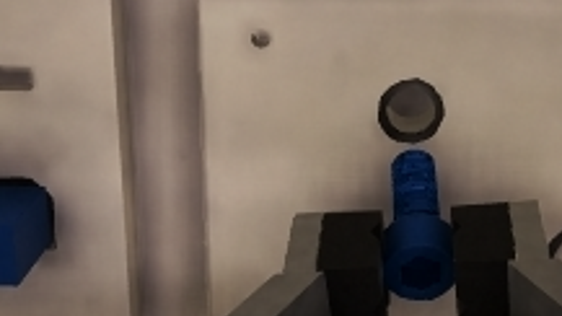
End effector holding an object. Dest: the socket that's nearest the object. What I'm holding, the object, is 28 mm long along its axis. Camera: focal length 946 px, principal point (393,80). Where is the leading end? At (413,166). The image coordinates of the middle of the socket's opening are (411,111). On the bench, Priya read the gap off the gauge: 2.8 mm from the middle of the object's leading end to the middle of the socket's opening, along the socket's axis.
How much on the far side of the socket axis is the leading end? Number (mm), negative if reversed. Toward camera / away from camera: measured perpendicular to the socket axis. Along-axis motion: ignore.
10

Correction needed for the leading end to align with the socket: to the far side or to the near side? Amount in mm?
10 mm to the near side

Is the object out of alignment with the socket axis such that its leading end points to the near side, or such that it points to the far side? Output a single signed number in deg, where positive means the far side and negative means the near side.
-17
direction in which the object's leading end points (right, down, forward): [-0.02, -0.55, 0.83]
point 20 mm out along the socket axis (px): (413,150)
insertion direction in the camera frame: [-0.01, -0.29, 0.96]
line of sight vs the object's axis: 39 degrees
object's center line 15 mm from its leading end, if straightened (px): (415,199)
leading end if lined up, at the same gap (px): (411,116)
